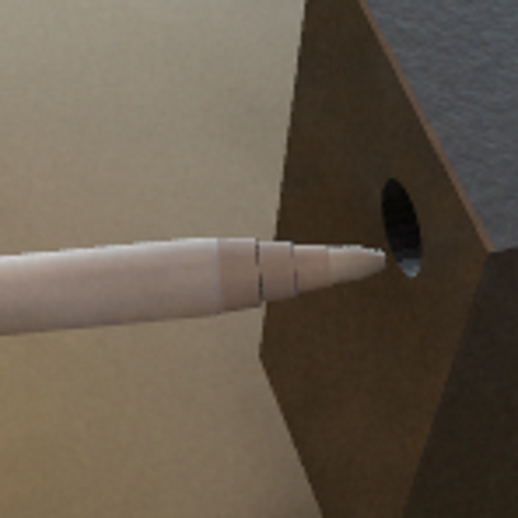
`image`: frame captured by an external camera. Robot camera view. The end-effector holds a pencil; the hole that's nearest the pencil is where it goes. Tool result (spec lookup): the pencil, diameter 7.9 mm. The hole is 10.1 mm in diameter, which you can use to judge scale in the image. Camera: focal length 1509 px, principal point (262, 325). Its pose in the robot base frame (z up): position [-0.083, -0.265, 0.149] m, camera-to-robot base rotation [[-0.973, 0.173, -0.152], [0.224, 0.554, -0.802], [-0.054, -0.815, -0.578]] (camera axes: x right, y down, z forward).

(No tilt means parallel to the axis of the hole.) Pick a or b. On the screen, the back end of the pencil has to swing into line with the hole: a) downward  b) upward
a
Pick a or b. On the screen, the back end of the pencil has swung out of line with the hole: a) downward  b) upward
b
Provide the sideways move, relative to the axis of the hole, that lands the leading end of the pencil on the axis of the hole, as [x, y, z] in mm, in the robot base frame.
[0.1, -1.2, 2.7]
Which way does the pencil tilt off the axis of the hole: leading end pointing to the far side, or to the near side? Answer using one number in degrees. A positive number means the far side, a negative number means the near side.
-14
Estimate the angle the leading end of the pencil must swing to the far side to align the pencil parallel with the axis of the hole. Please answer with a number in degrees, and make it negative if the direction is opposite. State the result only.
14
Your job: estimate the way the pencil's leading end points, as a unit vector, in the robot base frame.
[-0.98, 0.18, 0.02]
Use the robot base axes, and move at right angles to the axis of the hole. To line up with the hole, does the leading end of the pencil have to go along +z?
yes
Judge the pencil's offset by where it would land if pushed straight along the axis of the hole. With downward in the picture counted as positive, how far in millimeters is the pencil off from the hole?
+2.9 mm
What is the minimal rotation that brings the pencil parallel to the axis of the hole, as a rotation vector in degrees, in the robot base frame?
[0, -1, 16]
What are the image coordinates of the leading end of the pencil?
(388, 260)
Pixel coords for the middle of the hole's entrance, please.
(401, 227)
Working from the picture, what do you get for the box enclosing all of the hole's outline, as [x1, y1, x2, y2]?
[381, 178, 422, 277]
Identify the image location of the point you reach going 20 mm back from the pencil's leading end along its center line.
(191, 278)
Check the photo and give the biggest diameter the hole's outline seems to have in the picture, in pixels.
101 px
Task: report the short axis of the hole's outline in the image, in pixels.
34 px
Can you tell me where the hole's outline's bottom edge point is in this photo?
(412, 277)
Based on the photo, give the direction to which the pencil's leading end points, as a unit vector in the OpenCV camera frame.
[1.00, -0.09, 0.00]
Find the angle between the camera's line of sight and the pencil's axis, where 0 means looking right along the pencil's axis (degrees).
85°
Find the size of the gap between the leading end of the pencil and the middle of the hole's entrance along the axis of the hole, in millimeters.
1.9 mm
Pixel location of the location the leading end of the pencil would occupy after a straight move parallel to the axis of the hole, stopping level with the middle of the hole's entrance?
(406, 256)
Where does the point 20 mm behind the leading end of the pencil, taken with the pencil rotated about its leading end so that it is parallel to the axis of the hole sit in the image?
(199, 305)
